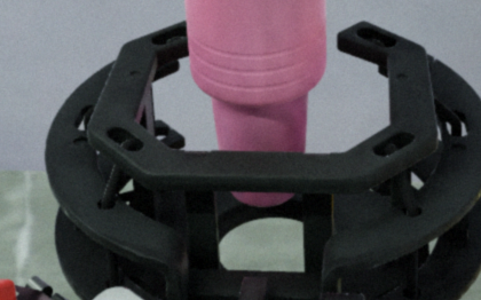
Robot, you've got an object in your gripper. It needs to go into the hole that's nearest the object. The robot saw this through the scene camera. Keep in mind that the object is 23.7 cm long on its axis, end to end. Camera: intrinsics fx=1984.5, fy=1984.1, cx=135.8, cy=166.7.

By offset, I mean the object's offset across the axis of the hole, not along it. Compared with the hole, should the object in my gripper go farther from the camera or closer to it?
It should go closer to the camera.
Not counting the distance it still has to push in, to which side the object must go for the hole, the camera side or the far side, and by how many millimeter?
To the camera side, 4.9 mm.
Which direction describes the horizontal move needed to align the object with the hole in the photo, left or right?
Right
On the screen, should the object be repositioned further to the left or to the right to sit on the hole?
It should be repositioned further to the right.
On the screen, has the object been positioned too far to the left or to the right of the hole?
It has been positioned too far to the left.
